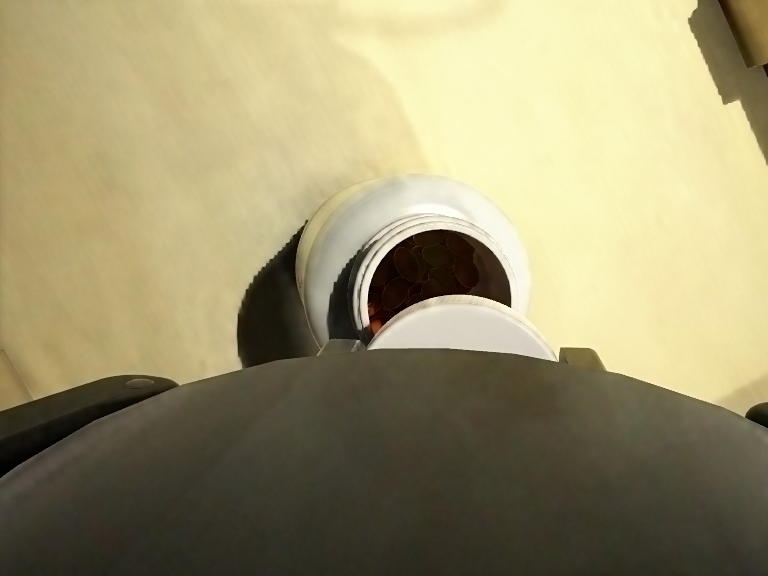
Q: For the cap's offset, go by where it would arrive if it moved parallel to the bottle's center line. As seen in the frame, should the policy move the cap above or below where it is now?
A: Above
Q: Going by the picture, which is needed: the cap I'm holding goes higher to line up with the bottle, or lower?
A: higher
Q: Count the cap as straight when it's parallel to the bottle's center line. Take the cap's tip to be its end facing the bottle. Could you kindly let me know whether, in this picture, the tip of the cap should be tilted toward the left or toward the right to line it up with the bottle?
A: The tip should be tilted toward the left.
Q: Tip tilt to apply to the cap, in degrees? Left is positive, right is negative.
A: +12.8°
